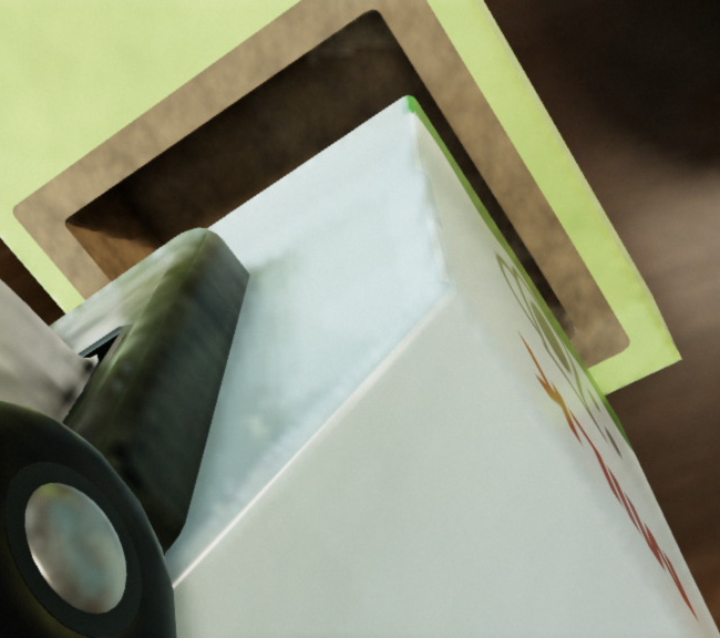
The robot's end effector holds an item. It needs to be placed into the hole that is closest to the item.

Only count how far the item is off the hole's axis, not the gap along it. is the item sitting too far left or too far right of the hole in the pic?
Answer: too far right

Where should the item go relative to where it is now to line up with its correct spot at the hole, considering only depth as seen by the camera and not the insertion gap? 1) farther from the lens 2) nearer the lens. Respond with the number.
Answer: 2

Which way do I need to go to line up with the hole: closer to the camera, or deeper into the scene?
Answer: Closer to the camera.

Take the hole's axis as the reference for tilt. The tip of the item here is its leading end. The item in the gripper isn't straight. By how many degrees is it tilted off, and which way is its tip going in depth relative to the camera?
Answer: 3°, tip away from the camera

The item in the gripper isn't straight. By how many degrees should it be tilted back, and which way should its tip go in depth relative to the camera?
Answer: 3°, tip toward the camera

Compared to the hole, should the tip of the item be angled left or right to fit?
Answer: Right.

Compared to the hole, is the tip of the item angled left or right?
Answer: Left.

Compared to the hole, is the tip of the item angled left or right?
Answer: Left.
